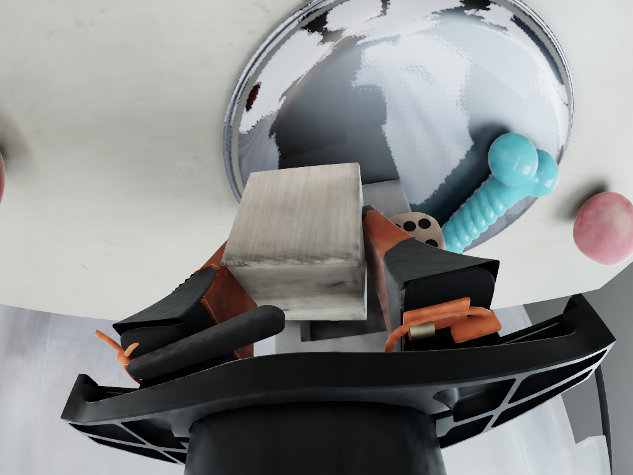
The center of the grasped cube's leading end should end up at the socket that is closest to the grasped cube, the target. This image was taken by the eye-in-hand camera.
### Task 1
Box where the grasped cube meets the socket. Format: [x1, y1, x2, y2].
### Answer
[180, 110, 480, 410]
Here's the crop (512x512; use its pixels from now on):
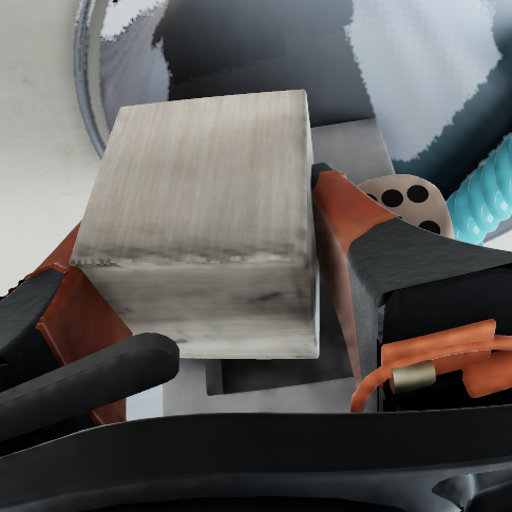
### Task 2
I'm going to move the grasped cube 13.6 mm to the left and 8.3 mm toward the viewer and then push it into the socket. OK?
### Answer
Not yet. That move goes the wrong way. Swing the grasped cube's tail end 3° toward the viewer, pivoting on its leading end. Turn it 8° anticlockwise, as seen from its tail end. Move the grasped cube 13.6 mm to the right and 8.3 mm toward the viewer. Then push it straight in.
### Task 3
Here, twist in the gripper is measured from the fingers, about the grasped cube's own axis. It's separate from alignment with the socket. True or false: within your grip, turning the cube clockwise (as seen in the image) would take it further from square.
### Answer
True
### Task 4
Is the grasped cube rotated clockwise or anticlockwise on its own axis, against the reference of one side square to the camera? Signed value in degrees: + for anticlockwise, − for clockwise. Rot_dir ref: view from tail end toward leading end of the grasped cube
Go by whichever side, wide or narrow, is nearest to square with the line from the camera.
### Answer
-21
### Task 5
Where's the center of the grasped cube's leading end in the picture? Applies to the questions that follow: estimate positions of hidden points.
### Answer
[235, 281]
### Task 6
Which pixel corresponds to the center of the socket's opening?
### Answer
[290, 298]
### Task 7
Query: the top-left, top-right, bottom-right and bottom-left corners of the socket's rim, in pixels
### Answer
[200, 237], [360, 211], [395, 369], [206, 396]
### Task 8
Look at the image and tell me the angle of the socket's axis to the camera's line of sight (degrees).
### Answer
26°
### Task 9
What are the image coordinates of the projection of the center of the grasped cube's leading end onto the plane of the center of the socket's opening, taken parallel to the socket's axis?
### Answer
[237, 287]
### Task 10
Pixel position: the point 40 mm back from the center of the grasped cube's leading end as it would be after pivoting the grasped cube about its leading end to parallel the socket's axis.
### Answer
[203, 198]
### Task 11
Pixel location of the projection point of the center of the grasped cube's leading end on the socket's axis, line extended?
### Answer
[288, 292]
